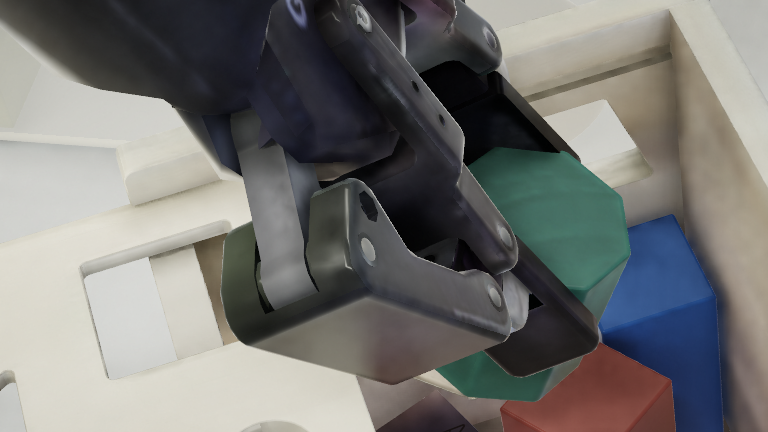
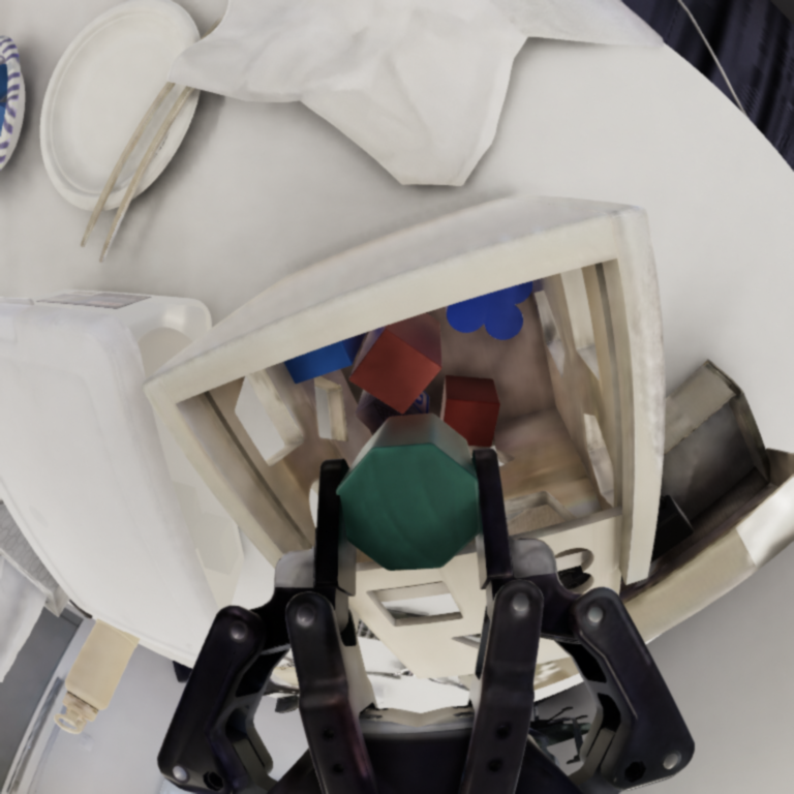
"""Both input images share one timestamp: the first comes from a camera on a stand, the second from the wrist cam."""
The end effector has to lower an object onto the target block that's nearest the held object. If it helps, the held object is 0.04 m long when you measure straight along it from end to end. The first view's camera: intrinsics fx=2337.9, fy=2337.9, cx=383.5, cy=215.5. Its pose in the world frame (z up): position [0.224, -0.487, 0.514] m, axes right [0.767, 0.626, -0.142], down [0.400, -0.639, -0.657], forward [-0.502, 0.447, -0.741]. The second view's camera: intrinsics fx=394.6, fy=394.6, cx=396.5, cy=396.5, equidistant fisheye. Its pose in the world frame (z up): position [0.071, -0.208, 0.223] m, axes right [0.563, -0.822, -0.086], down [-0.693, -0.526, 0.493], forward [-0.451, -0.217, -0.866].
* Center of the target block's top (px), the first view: [585, 393]
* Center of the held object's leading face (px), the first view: [492, 329]
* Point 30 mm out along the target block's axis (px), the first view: [575, 313]
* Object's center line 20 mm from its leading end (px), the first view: [516, 273]
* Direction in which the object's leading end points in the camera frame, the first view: [-0.21, 0.64, 0.74]
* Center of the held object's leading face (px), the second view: [415, 465]
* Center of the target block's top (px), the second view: [394, 374]
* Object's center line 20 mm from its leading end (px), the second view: [412, 486]
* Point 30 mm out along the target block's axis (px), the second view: [386, 411]
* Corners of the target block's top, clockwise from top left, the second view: [384, 328], [443, 368], [403, 415], [347, 380]
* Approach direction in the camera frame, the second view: [0.09, -0.49, 0.87]
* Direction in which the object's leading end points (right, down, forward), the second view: [0.10, -0.16, 0.98]
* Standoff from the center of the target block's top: 39 mm
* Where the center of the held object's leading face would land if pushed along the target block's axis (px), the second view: [420, 409]
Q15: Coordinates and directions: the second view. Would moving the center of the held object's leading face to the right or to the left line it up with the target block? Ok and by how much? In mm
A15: 13 mm left
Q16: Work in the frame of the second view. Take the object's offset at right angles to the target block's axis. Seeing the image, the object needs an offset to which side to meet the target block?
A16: The left
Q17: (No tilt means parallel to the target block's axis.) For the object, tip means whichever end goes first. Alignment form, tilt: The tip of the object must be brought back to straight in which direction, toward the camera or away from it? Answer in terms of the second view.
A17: The tip must be brought back 20° toward the camera.
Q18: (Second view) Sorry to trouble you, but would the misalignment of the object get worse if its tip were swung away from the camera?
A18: Yes
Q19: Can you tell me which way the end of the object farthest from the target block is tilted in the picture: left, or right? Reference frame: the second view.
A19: Left
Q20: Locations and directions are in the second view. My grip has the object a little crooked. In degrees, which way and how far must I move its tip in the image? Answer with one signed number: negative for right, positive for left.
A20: 3°
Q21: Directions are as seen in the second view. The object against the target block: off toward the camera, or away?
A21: away
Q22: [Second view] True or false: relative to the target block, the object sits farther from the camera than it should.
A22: True
